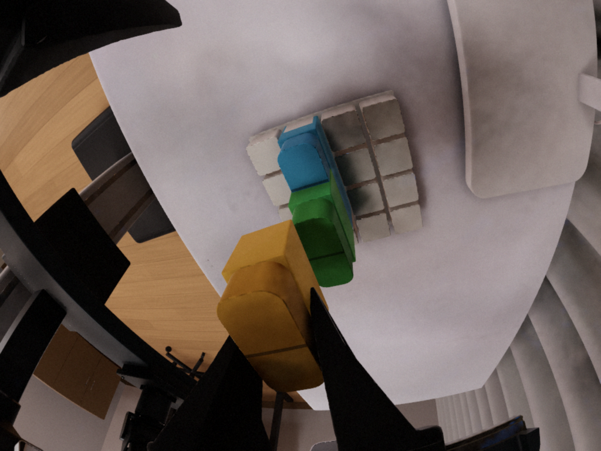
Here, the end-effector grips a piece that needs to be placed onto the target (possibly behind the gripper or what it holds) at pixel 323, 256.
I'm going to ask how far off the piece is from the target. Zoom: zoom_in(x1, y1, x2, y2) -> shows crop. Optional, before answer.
zoom_in(170, 170, 440, 440)
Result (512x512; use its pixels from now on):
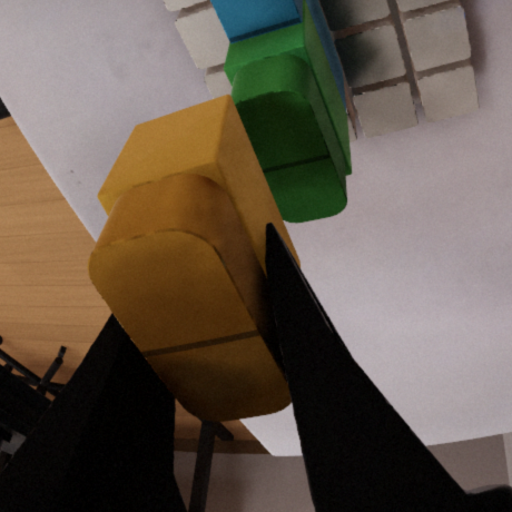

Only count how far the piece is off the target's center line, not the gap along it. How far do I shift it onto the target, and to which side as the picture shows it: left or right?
20 mm to the right

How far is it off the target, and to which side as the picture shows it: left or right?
20 mm to the left

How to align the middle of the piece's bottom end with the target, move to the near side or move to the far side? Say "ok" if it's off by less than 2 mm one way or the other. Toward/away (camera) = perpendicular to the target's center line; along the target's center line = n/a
far side

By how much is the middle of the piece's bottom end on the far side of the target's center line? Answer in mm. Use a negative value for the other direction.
-4

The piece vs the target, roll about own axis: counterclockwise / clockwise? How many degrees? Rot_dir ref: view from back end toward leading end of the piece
0°

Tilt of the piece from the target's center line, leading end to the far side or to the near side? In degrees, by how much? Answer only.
14° to the far side

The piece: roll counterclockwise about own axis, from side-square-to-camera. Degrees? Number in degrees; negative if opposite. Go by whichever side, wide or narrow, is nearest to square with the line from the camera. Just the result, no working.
+30

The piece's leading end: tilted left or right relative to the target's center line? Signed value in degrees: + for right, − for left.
-1
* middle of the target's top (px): (290, 164)
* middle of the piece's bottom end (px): (222, 199)
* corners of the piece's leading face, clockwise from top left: (133, 125), (230, 92), (301, 262), (215, 284)
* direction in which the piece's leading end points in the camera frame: [0.05, -0.38, 0.92]
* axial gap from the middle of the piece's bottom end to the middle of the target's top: 23 mm
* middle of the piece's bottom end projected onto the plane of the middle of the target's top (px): (230, 149)
